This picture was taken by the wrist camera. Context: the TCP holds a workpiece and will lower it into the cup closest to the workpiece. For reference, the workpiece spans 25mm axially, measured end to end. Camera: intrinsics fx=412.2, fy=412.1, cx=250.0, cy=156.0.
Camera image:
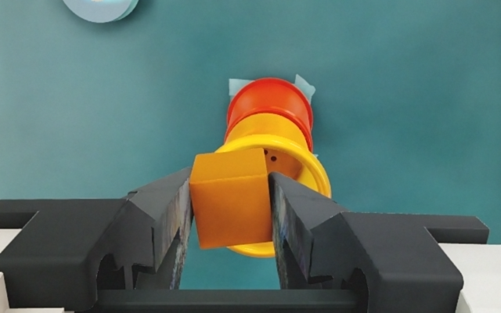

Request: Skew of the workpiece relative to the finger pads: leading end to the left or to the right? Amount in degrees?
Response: right, 1 deg

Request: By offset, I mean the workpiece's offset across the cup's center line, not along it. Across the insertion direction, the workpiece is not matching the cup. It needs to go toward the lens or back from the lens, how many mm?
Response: Back from the lens, 18 mm.

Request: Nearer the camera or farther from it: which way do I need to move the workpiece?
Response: Farther from it.

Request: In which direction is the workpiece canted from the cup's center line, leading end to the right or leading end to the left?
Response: left

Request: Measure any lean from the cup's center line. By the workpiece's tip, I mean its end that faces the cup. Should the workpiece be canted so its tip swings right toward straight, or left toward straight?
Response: Right
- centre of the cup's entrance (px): (262, 202)
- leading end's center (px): (233, 181)
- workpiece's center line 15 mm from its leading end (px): (233, 199)
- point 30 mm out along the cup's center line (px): (259, 239)
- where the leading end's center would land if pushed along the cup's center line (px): (238, 160)
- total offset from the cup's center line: 2.2 cm
